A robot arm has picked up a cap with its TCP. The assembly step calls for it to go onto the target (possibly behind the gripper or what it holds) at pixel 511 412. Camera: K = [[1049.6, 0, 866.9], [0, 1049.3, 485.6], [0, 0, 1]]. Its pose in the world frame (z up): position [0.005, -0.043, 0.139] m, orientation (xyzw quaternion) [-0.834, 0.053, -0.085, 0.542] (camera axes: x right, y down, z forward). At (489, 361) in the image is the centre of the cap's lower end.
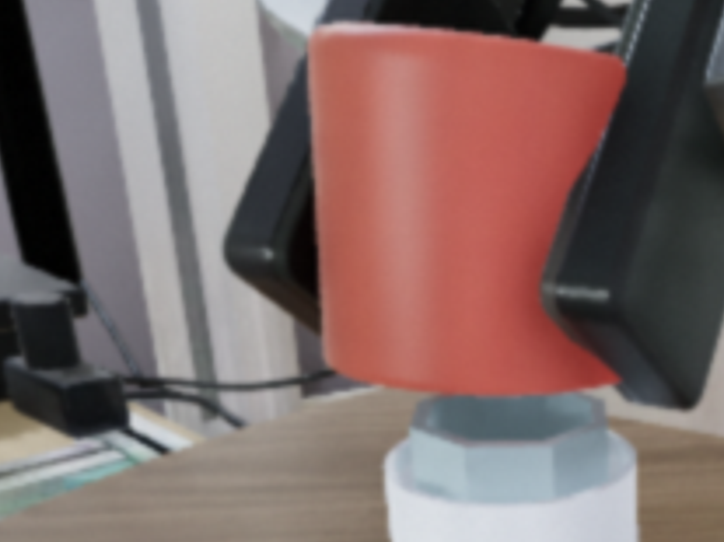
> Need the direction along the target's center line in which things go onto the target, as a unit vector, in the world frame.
[0.00, 0.00, -1.00]
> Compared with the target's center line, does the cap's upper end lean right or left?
Right
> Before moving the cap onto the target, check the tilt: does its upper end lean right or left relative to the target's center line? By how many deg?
2° right
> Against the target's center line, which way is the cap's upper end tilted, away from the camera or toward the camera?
Away
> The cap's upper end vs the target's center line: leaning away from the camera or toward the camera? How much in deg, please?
5° away
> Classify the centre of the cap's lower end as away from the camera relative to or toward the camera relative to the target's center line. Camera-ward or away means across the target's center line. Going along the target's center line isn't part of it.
Toward
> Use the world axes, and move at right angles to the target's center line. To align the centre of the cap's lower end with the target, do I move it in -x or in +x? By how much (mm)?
1.1 mm +x
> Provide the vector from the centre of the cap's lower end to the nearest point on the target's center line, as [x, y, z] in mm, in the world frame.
[1.1, 4.5, 0.0]
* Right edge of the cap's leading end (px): (638, 365)
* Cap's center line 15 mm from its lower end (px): (486, 189)
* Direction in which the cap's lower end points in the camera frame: [-0.09, 0.95, 0.30]
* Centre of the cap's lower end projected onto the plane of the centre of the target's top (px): (493, 429)
